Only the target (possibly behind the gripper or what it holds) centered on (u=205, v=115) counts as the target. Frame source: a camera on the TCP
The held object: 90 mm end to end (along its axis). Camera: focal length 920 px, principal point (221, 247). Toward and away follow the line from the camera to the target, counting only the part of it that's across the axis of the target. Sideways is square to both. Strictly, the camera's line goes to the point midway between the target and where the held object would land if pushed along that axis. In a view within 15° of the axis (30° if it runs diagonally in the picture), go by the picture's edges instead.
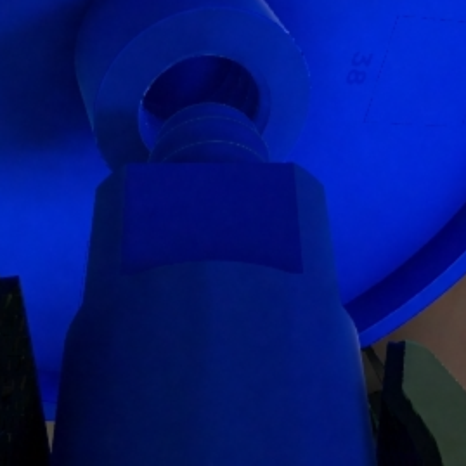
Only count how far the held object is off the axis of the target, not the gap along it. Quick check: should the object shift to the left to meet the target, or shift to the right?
It should shift to the right.
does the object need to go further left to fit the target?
no
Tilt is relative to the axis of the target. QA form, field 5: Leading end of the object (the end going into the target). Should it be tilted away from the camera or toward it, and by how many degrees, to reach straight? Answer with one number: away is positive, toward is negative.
3°
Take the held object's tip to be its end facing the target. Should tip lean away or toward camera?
away
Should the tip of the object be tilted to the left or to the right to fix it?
The tip should be tilted to the left.
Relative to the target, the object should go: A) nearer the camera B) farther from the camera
B
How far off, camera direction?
2.7 mm too close to the camera.
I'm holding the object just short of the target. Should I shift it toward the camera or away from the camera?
I should shift it away from the camera.
